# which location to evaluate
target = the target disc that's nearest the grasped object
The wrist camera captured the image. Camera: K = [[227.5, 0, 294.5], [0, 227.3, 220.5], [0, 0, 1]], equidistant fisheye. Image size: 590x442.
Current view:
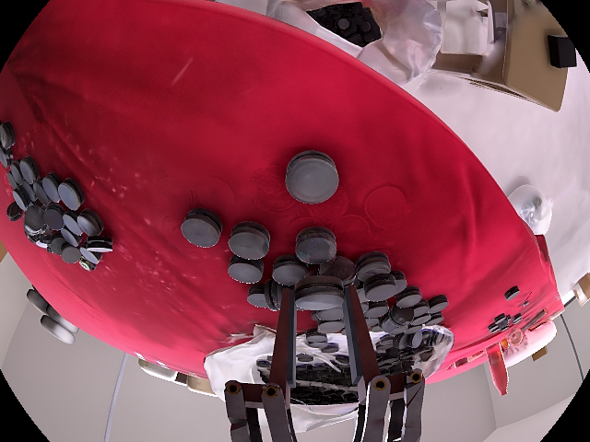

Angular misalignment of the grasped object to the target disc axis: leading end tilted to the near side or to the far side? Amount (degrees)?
9° to the near side
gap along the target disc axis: 35.3 mm
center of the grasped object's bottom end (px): [318, 285]

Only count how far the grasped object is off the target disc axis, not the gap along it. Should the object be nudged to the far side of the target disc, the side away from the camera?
Yes
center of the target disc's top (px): [316, 251]
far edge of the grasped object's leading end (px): [319, 294]
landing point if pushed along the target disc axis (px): [316, 247]
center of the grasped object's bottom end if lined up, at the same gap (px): [318, 289]
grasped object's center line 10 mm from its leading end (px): [319, 299]
